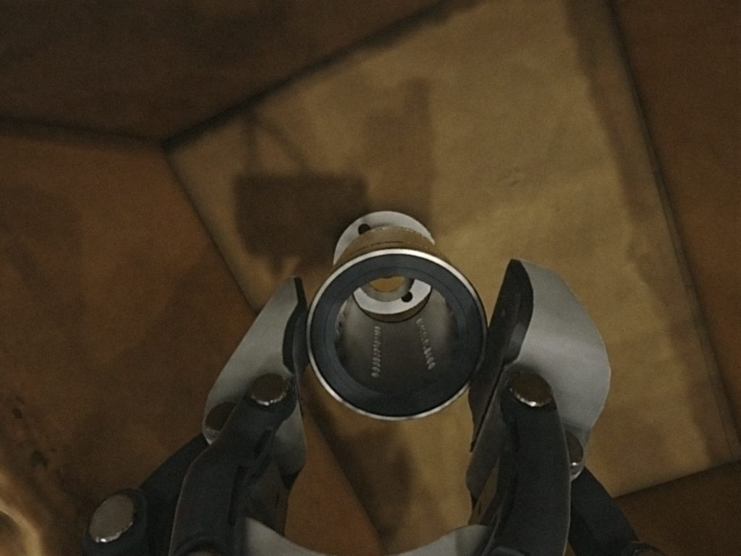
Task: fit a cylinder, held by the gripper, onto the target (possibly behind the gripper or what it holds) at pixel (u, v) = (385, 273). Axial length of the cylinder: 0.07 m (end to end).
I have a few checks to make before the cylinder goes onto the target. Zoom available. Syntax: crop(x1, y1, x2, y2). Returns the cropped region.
crop(300, 170, 520, 390)
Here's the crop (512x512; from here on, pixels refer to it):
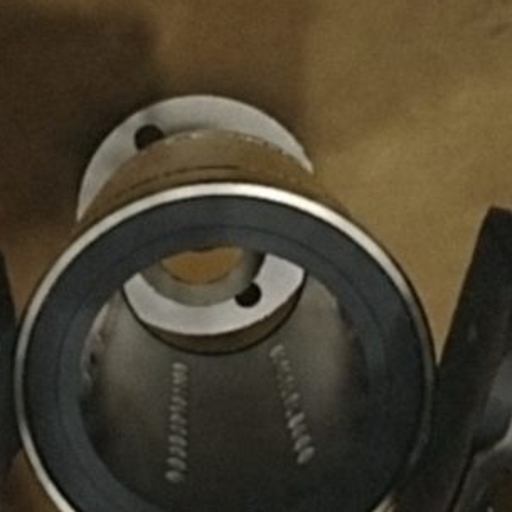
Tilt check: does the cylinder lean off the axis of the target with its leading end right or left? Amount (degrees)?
1° left
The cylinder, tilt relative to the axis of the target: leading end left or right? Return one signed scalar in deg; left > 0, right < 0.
1
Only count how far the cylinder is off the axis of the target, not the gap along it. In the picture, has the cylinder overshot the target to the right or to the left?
It has overshot to the right.
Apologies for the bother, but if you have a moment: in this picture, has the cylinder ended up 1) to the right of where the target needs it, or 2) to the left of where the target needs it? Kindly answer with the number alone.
1
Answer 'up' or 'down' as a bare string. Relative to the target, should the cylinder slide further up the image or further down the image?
up
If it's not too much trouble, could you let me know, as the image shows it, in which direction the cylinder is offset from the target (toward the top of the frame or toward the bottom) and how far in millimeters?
Toward the bottom of the frame, 1.7 mm
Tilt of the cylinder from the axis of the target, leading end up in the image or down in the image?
Down
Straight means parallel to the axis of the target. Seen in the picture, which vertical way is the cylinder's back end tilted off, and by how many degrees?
Up, 3°
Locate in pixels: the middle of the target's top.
(198, 240)
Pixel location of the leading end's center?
(211, 263)
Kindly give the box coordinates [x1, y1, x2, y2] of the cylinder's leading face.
[78, 129, 345, 389]
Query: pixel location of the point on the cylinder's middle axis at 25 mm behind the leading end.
(214, 296)
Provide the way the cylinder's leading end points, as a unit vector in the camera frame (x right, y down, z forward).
[0.03, -0.21, 0.98]
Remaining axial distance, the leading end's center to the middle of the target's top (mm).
Unclear when looking along the axis: roughly 0 to 17 mm. A side view would help.
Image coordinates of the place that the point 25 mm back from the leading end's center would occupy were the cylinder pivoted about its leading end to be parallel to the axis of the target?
(212, 303)
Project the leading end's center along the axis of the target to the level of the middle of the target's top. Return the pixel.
(211, 248)
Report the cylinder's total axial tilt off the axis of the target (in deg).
3
